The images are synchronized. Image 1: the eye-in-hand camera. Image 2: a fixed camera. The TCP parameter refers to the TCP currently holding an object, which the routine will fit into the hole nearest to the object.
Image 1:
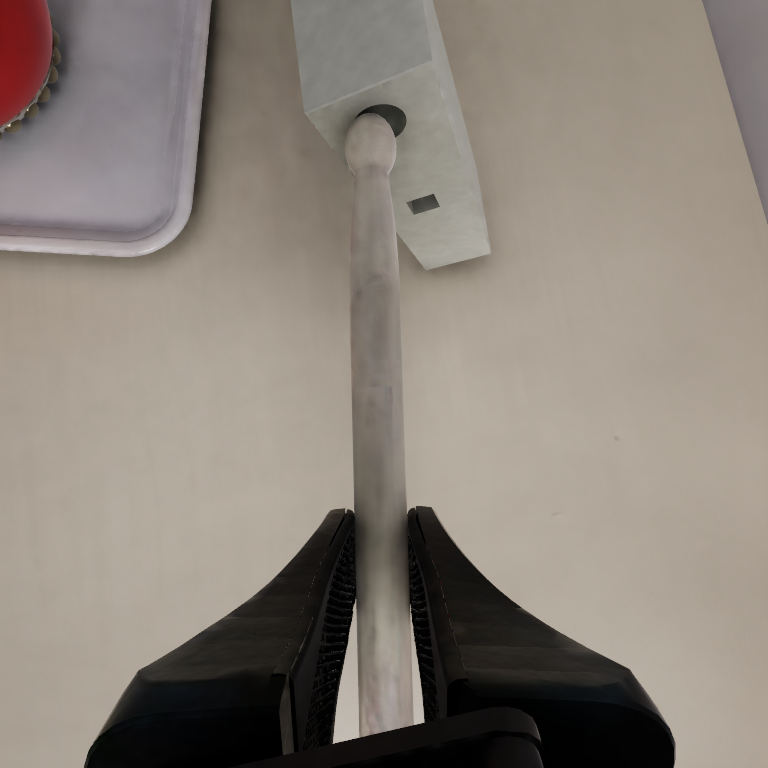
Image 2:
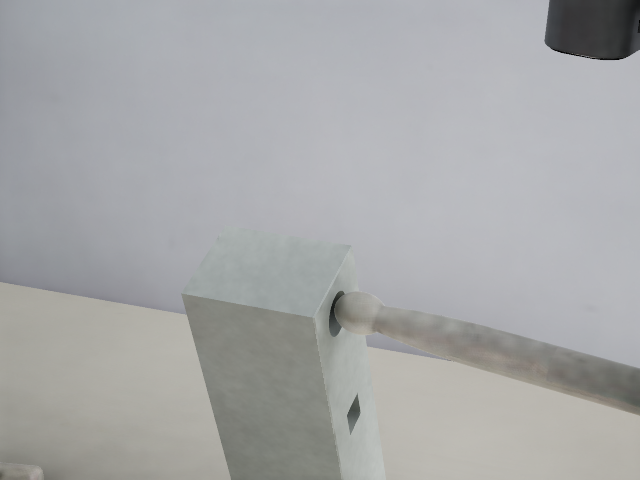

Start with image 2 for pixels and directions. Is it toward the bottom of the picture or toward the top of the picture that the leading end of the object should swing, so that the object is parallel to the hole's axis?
down

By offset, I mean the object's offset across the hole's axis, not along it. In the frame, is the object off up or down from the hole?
up

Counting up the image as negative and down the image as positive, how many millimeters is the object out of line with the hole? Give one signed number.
-2.5 mm

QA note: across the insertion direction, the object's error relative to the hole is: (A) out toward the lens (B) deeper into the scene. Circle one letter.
A

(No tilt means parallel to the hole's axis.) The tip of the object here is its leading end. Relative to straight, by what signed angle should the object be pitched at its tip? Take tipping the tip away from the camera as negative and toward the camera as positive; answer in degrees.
+4°

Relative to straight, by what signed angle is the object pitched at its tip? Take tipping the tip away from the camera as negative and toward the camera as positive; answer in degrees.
-4°
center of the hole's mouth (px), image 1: [379, 124]
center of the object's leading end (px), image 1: [369, 117]
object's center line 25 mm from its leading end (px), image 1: [372, 200]
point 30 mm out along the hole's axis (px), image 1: [393, 218]
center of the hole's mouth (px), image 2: [337, 313]
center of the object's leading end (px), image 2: [336, 306]
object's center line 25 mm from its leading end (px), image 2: [401, 324]
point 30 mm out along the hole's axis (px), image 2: [419, 328]
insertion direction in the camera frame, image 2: [-0.92, -0.15, 0.35]
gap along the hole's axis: 0.5 mm
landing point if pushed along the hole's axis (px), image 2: [334, 305]
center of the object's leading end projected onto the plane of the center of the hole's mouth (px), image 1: [369, 115]

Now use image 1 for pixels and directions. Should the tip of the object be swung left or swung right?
It should be swung left.

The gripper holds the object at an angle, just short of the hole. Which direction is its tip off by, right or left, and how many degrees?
Right, 6 degrees

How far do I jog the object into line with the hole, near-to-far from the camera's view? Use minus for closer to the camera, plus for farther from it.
+4.4 mm

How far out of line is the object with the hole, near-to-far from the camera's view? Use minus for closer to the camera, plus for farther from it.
-4.4 mm
